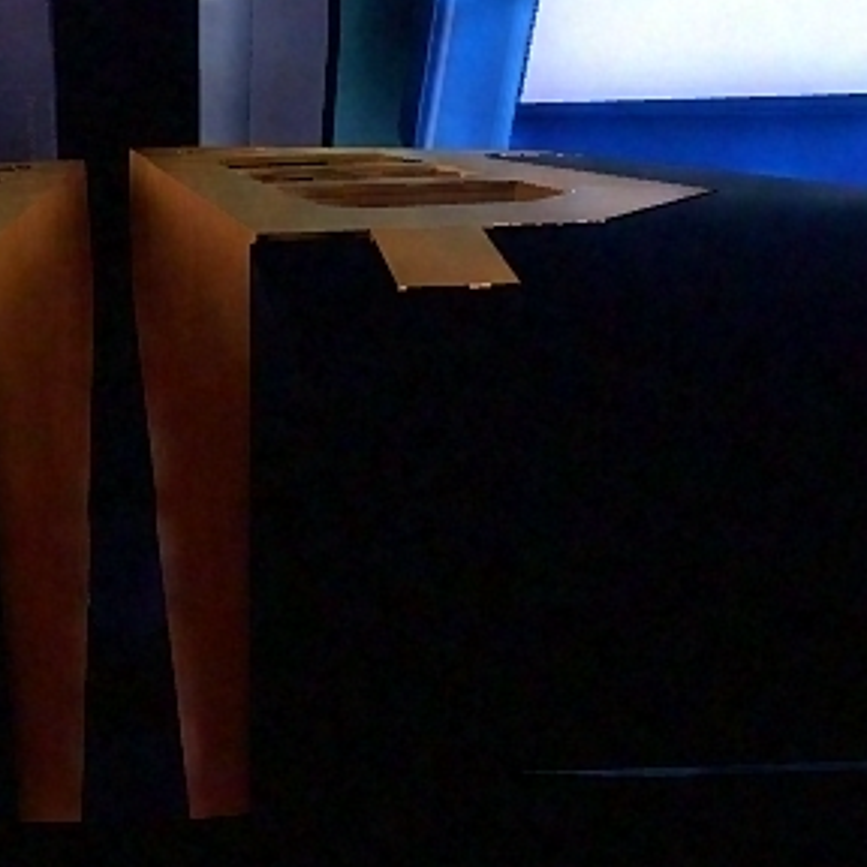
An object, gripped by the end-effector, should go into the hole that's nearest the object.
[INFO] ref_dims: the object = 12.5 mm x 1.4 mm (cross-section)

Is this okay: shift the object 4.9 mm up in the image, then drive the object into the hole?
Not yet. That move goes the wrong way. Tilt the object's rear end 27 deg down in the image, pivoting on its leading end. Roll it 14 deg clockwise, as seen from its rear end. Shift the object 4.9 mm down in the image. Then guide it straight in.
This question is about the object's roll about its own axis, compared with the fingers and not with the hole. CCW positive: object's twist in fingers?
+14°
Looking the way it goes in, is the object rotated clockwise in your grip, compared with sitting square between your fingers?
No
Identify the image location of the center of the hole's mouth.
x=151, y=695
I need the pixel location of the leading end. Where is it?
x=146, y=628
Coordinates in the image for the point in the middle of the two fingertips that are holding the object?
x=115, y=235
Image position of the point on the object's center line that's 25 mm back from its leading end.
x=140, y=459
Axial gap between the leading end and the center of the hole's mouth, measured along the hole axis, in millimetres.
Unclear from nearly end-on: probably 0 to 16 mm. A look from the side would settle it.
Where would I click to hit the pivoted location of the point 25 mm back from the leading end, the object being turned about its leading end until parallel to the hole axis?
x=146, y=580
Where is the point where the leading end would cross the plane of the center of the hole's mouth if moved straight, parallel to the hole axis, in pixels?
x=146, y=645
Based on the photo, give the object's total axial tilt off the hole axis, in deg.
27
